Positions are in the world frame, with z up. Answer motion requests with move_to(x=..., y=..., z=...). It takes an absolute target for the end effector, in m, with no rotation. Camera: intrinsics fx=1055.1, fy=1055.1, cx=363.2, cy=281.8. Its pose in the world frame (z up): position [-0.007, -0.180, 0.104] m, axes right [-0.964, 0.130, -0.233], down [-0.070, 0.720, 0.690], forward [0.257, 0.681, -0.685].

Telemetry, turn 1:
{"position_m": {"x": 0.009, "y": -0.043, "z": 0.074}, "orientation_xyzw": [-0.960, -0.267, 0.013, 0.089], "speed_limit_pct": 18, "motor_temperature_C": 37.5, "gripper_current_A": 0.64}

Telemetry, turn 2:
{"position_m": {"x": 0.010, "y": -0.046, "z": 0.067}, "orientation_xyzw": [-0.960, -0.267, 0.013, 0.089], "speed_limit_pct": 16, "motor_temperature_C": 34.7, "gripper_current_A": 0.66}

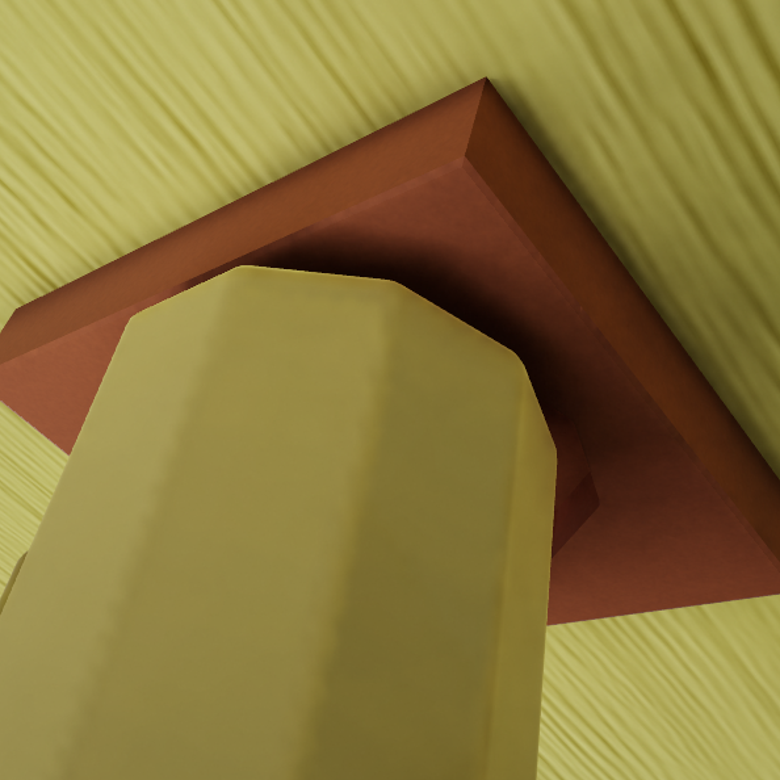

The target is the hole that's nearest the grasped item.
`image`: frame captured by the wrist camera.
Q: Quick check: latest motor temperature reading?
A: 34.7 C

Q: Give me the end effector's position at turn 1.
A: {"x": 0.009, "y": -0.043, "z": 0.074}

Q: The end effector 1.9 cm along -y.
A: move_to(x=0.010, y=-0.065, z=0.067)
